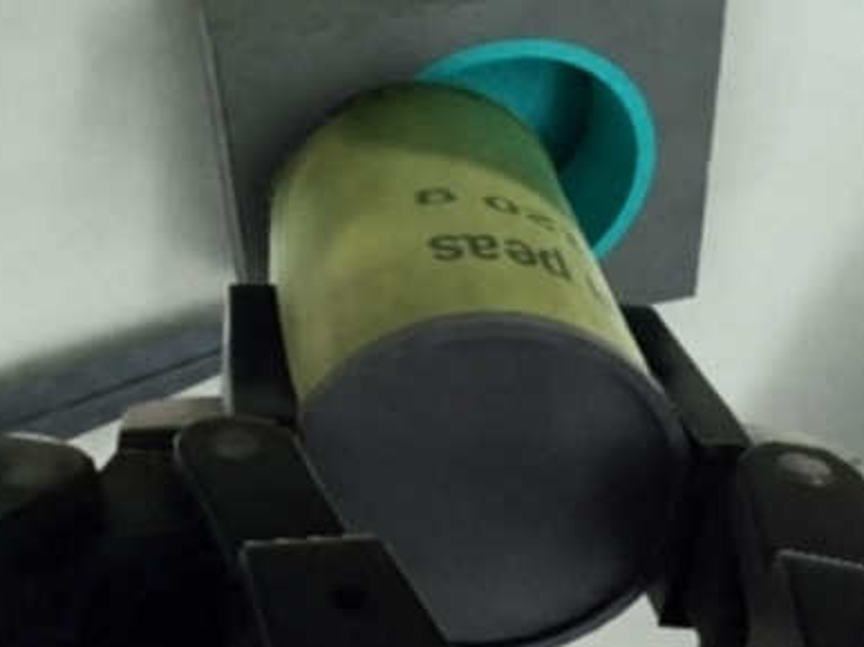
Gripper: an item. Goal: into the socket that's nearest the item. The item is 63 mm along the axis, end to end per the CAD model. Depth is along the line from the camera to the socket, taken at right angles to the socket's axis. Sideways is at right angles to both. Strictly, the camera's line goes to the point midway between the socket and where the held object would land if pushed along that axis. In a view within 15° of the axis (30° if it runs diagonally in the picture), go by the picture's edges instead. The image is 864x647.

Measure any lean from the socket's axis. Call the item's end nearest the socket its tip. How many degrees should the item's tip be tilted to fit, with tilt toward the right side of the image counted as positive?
-3.7°
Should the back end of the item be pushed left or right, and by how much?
Right, 3.7°
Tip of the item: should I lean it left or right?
Left.
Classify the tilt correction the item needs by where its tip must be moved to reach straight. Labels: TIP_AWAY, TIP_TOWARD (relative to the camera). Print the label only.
TIP_TOWARD
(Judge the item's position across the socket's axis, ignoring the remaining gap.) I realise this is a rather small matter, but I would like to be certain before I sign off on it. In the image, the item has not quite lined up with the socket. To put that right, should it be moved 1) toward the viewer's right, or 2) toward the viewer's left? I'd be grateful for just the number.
1
